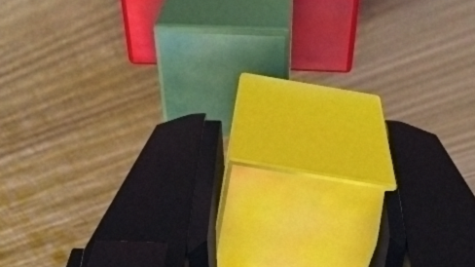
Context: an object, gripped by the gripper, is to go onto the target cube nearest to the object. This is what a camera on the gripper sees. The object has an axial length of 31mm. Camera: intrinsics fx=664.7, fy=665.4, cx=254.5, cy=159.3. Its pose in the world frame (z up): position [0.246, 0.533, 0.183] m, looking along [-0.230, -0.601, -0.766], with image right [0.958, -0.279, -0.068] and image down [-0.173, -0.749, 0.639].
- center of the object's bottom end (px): (297, 140)
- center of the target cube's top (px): (223, 87)
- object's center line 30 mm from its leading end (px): (296, 234)
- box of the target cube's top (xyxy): [151, 25, 291, 142]
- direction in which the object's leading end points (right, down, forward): [0.06, -0.58, 0.81]
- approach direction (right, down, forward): [0.07, -0.64, 0.77]
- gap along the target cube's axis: 9.9 mm
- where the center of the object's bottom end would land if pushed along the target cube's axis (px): (298, 113)

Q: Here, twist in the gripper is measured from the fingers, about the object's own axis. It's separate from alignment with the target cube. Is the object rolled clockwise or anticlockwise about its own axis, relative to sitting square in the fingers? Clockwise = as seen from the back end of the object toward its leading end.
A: clockwise

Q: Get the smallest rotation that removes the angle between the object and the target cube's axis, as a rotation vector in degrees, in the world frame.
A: [4, -2, 0]

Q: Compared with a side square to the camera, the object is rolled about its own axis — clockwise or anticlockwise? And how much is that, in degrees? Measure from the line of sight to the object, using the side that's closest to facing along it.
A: clockwise, 11 degrees

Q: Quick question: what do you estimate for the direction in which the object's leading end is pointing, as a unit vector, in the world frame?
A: [-0.03, -0.07, -1.00]

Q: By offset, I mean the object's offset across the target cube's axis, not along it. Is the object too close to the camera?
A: No.

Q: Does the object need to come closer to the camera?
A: Yes.

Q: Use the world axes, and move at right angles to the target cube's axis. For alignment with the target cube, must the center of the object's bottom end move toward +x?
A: no

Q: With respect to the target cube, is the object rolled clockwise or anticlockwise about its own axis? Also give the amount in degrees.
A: clockwise, 9 degrees

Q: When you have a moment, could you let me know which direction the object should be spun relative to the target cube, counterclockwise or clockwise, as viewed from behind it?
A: Counterclockwise

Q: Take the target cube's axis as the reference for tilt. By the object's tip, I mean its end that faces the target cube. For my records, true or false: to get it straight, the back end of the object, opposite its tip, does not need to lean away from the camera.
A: False

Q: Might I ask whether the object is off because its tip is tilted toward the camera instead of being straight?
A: No

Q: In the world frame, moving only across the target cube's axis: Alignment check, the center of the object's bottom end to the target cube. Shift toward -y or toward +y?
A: +y
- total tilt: 4 degrees
